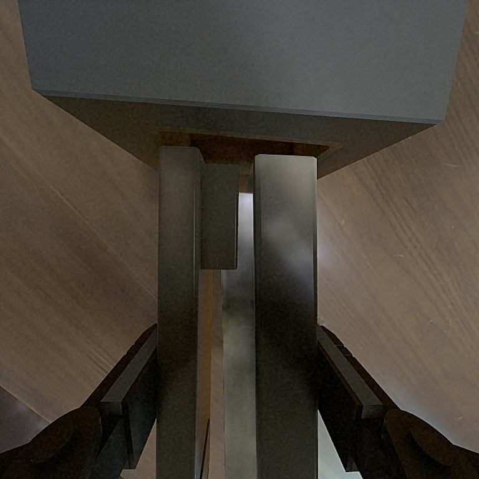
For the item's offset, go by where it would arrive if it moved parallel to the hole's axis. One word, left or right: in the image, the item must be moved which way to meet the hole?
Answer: right

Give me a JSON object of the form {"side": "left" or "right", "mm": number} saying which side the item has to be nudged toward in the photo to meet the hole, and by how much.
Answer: {"side": "right", "mm": 2.1}

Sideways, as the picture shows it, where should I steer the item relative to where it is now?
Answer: Further right

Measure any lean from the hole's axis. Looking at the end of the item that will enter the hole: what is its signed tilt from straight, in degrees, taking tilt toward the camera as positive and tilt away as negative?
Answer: -7°
